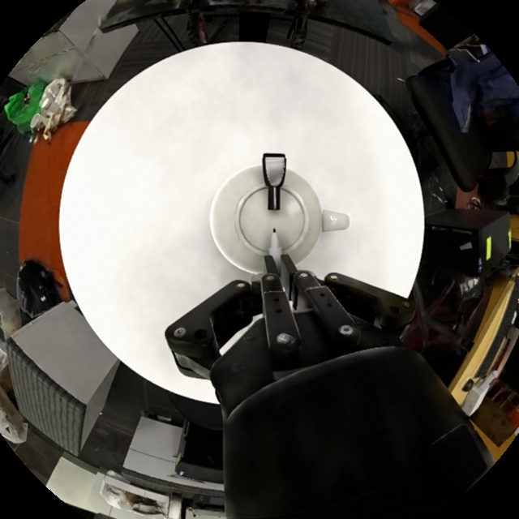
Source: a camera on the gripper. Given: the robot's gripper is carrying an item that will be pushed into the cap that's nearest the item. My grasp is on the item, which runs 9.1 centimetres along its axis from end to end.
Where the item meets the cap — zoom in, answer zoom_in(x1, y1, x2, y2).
zoom_in(200, 170, 300, 270)
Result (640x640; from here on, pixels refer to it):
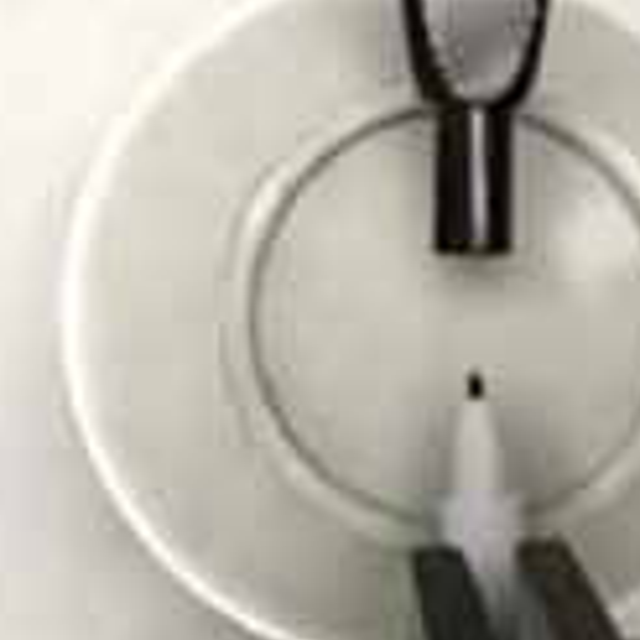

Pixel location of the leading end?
(474, 367)

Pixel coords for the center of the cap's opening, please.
(472, 256)

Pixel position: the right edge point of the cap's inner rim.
(502, 256)

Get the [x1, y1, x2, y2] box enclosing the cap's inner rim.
[442, 255, 502, 257]

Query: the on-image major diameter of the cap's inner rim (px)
60 px

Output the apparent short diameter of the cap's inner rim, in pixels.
2 px

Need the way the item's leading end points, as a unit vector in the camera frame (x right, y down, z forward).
[-0.06, -0.99, -0.14]

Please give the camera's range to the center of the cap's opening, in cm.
17.4 cm

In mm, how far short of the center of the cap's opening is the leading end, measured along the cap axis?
13.9 mm

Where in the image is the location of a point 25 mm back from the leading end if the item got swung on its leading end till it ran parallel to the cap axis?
(471, 565)

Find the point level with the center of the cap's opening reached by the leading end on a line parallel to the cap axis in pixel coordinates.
(474, 255)

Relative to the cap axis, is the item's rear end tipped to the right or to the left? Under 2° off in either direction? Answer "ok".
Right

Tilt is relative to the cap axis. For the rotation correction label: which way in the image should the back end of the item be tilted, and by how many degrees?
Left, 4°

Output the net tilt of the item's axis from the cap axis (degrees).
5°

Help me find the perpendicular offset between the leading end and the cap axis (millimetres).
3.0 mm
